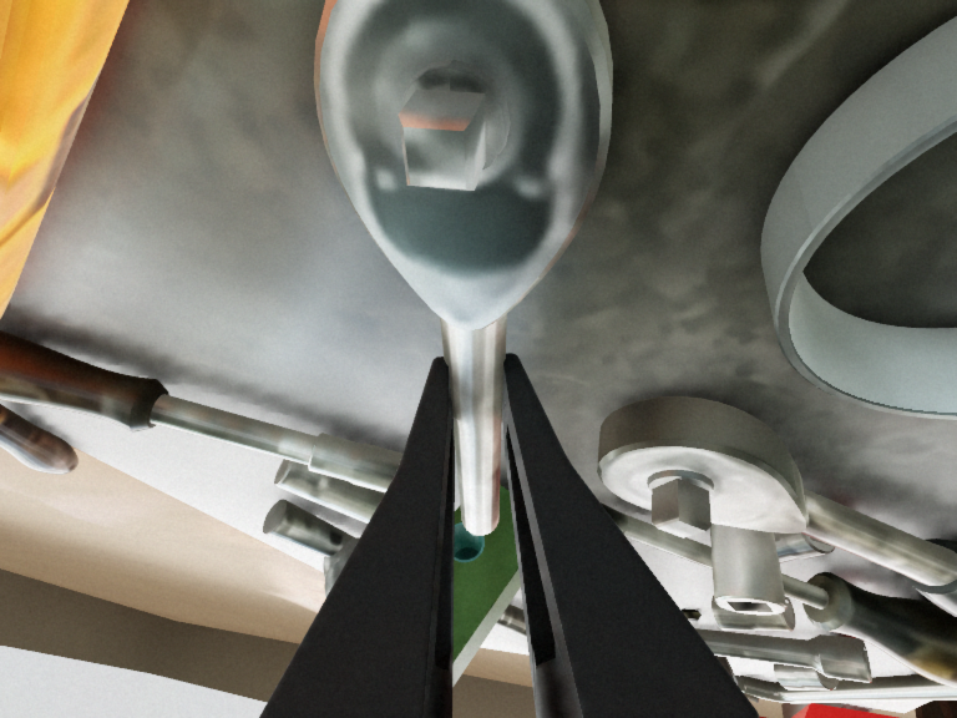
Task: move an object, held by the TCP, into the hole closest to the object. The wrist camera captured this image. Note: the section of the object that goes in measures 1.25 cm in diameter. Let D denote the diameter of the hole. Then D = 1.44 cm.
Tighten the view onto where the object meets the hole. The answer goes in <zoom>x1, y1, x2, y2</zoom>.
<zoom>370, 430, 580, 640</zoom>
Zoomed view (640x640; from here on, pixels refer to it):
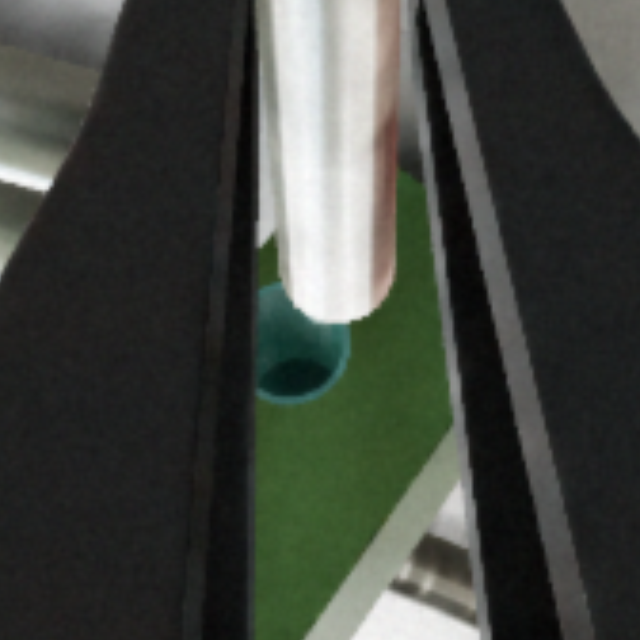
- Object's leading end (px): [337, 272]
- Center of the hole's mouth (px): [289, 341]
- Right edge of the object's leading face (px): [394, 266]
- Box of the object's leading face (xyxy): [280, 220, 393, 327]
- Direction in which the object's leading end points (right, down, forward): [0.02, 0.67, 0.74]
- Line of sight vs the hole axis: 16°
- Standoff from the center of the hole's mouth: 41 mm
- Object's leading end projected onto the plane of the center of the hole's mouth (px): [342, 376]

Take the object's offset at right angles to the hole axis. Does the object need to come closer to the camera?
No.

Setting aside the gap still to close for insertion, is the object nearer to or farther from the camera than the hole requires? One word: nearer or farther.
nearer

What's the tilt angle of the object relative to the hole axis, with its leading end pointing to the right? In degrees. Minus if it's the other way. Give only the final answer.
-1

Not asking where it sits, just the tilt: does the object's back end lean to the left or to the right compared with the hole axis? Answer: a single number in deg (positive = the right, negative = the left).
+1

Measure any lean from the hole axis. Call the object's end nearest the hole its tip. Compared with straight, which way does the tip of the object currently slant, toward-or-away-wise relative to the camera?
Toward the camera

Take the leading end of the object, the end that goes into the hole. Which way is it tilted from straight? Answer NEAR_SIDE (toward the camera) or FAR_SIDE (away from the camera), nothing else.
NEAR_SIDE
